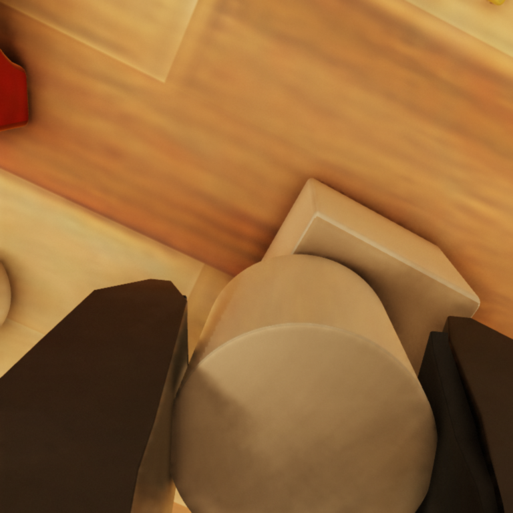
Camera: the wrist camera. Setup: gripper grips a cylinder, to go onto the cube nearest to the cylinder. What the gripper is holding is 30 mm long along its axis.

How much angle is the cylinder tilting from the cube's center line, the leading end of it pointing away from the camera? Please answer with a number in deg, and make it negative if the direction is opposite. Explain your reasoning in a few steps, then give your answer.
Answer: If it were straight, the cylinder would be seen about 27° from end-on
It's seen about 22° from end-on
Its back end leans 27 - 22 = 5° nearer to the camera, so its leading end points further from the camera
Answer: +5
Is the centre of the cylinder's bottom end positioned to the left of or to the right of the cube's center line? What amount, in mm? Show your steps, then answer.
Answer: Leading end at (297, 343), cube at (351, 334)
Gap along the axis ≈ 2.3 mm
Pushed straight on, it lands at (297, 336)
Its miss has a component of 54.0 px to the left
Scale that way ≈ 6.3 px/mm
Offset = 54.0 / 6.3 = 8.6 mm
Answer: left, 8.6 mm
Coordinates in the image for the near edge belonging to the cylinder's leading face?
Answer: (285, 254)
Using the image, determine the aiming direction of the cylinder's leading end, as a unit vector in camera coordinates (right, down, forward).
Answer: [0.06, -0.24, 0.97]
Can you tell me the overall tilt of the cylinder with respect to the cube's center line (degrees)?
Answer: 5 degrees
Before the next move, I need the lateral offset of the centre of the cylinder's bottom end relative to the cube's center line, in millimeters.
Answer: 8.6 mm
